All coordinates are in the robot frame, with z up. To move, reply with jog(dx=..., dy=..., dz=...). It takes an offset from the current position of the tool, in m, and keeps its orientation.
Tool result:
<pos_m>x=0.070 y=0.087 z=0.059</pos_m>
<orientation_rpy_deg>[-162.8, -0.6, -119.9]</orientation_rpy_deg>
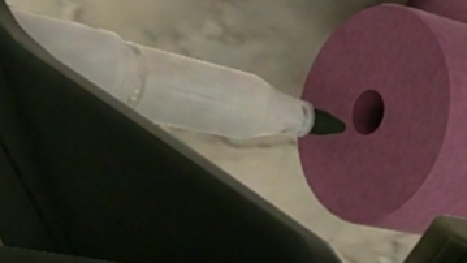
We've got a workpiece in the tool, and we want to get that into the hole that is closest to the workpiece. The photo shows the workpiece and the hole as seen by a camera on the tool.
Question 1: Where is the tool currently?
x=0.070 y=0.087 z=0.059
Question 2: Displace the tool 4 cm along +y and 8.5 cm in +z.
jog(dx=0.000, dy=0.040, dz=0.085)
